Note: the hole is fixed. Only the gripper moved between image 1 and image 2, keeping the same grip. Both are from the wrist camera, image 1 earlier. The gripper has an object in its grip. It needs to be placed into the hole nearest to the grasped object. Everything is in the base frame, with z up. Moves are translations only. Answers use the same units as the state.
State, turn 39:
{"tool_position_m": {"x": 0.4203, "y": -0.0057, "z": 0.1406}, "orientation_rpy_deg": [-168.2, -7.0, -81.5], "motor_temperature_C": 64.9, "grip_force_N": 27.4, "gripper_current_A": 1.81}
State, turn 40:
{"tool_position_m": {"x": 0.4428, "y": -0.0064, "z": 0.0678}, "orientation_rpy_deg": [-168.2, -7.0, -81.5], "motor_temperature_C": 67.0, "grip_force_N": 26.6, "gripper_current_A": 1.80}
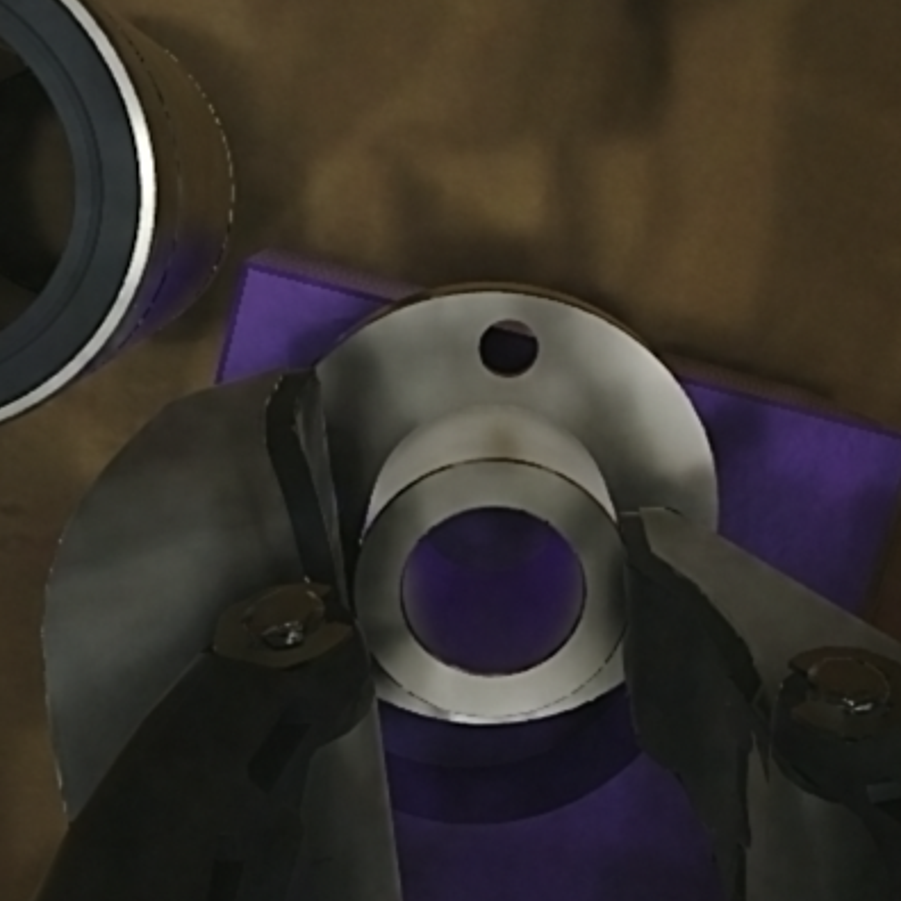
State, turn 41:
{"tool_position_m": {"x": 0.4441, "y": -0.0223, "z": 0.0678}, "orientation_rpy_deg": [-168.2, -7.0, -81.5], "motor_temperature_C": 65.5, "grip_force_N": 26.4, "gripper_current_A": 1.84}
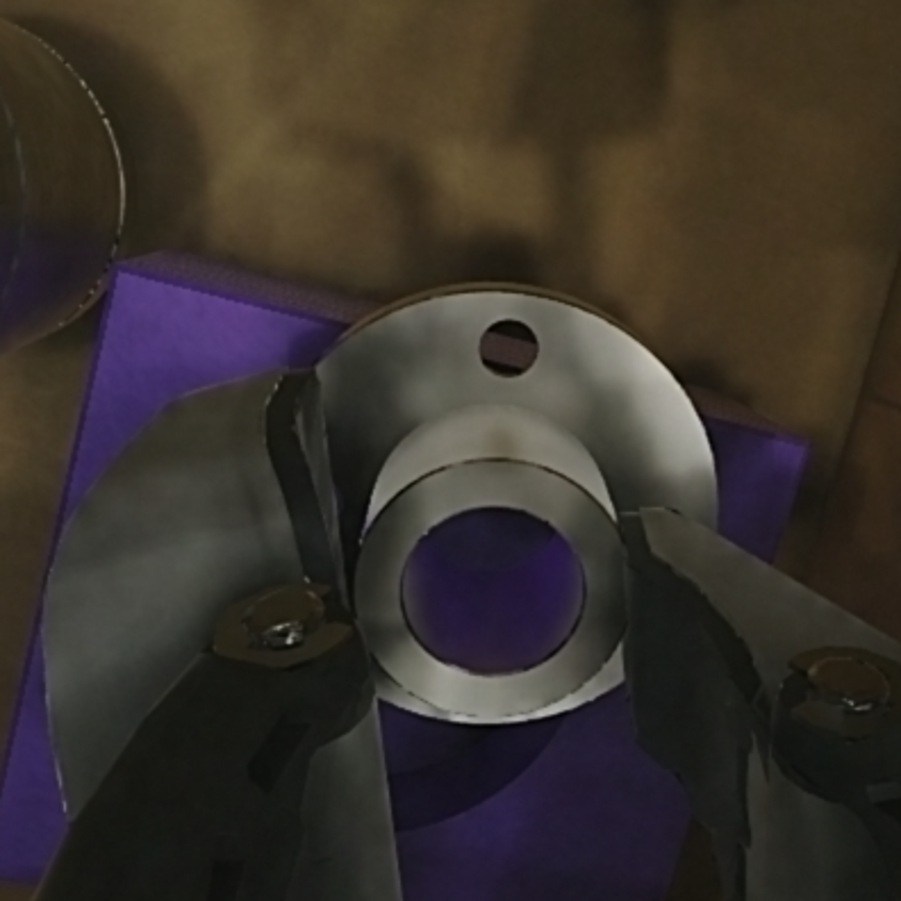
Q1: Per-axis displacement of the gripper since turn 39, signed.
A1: {"x": 0.0238, "y": -0.0166, "z": -0.0728}
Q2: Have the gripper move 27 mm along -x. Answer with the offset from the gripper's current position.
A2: {"x": -0.0270, "y": 0.0000, "z": 0.0000}
